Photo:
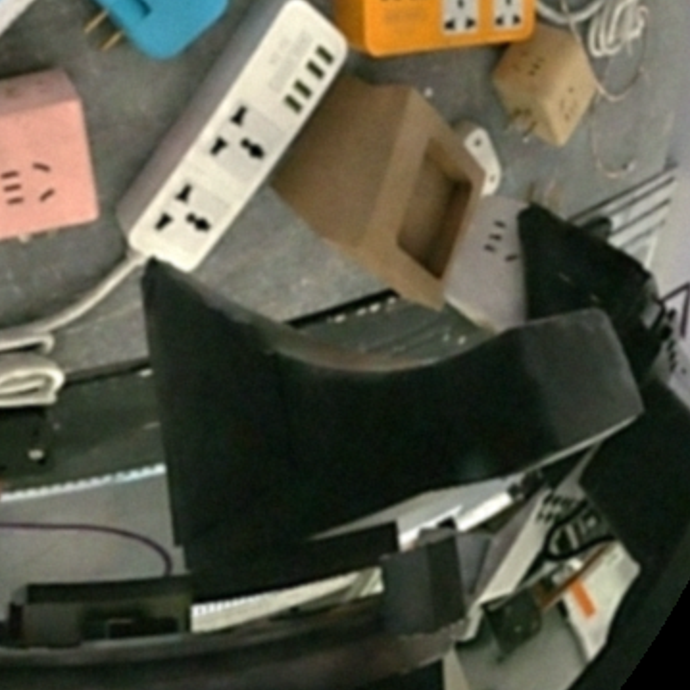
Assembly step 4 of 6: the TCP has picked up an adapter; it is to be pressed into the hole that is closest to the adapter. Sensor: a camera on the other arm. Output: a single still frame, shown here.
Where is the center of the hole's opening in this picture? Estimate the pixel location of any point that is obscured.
(437, 211)

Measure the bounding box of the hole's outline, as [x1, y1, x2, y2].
[392, 132, 474, 283]

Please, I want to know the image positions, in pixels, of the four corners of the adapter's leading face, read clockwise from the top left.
(478, 194), (508, 228), (472, 317), (439, 292)

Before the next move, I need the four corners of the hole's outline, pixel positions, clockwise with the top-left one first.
(429, 132), (474, 184), (440, 283), (392, 243)

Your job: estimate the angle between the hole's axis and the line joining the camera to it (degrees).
57

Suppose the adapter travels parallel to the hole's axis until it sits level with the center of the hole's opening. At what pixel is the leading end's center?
(444, 250)

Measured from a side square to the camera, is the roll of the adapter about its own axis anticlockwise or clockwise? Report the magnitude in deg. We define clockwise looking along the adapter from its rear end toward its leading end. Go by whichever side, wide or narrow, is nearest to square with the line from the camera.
11 degrees clockwise

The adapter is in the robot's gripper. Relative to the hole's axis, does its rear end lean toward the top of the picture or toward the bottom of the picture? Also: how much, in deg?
4 degrees down

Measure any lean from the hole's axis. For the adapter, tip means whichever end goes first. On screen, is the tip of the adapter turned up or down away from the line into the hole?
up

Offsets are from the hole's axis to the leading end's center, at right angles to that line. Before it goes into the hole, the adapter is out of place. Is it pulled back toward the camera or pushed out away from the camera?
Pushed out

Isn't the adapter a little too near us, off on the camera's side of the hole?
No
